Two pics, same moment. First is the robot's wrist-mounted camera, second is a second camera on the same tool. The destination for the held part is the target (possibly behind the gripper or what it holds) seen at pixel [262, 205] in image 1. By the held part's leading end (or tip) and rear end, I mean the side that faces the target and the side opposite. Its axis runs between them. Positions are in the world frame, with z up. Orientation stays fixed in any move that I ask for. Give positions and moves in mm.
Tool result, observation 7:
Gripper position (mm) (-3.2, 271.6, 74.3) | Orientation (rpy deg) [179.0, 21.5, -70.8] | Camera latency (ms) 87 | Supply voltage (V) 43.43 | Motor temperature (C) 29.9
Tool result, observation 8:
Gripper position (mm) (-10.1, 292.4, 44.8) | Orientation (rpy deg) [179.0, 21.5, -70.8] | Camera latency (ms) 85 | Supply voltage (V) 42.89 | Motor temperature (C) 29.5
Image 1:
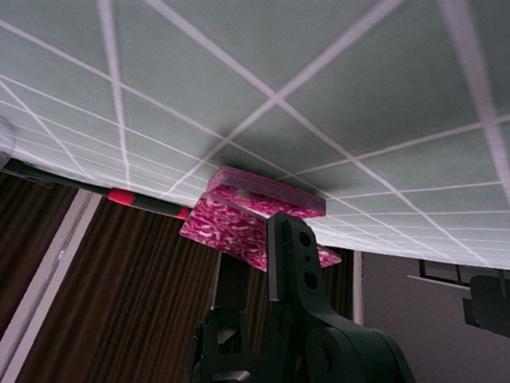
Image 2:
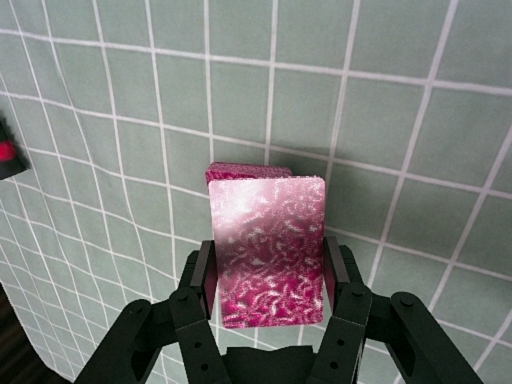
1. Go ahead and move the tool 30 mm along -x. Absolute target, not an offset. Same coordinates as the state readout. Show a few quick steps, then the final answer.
Now at (-10.1, 292.4, 44.8)
Move by (-30.0, 0.0, 0.0)
x: -10.1 - 30.0 = -40.1
y: 292.4 + 0.0 = 292.4
z: 44.8 + 0.0 = 44.8
So: (-40.1, 292.4, 44.8)
